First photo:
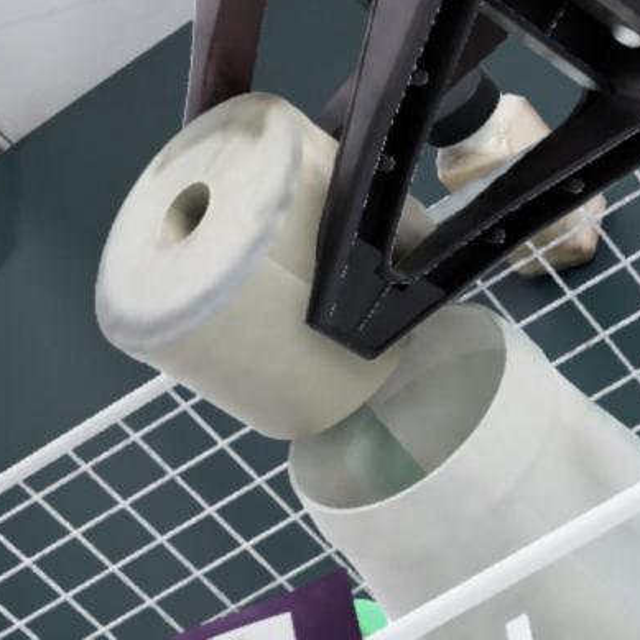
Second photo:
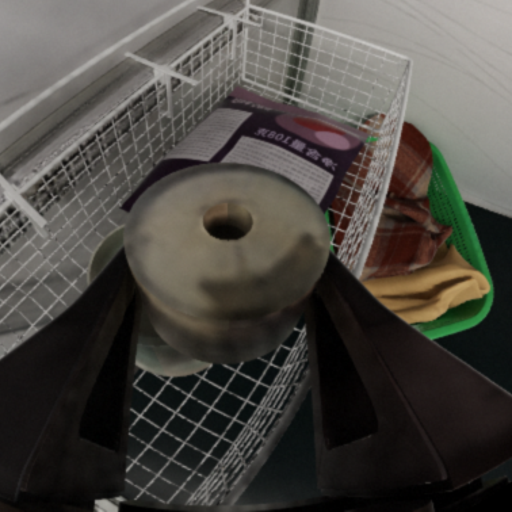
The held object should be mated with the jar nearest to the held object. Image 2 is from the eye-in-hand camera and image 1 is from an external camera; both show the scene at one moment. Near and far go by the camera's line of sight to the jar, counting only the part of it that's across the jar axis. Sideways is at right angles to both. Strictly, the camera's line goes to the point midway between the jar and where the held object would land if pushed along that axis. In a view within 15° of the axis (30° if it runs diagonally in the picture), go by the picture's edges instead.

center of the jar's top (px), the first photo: (396, 404)
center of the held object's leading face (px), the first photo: (334, 313)
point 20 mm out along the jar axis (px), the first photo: (328, 330)
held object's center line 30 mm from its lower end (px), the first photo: (212, 231)
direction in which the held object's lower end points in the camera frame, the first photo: [0.67, 0.47, 0.57]
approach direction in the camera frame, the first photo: [0.55, 0.63, 0.54]
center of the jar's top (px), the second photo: (151, 273)
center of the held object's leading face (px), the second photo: (224, 292)
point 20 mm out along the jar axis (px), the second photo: (141, 250)
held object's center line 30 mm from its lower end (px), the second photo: (227, 236)
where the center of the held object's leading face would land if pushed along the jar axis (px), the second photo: (223, 296)
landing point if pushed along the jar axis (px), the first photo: (353, 334)
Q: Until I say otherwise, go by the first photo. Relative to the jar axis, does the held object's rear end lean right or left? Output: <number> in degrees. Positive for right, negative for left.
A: -11
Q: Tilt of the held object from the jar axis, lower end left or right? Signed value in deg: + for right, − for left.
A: 11
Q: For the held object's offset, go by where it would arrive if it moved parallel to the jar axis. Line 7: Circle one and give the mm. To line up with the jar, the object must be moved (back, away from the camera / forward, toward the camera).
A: Forward, toward the camera, 26 mm
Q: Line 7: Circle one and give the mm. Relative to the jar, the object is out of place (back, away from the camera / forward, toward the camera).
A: Back, away from the camera, 26 mm
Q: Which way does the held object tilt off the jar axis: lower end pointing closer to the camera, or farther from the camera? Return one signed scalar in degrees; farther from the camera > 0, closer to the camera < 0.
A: 2
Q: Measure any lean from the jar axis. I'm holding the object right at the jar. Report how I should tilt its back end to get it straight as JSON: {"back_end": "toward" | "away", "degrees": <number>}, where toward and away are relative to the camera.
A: {"back_end": "away", "degrees": 2}
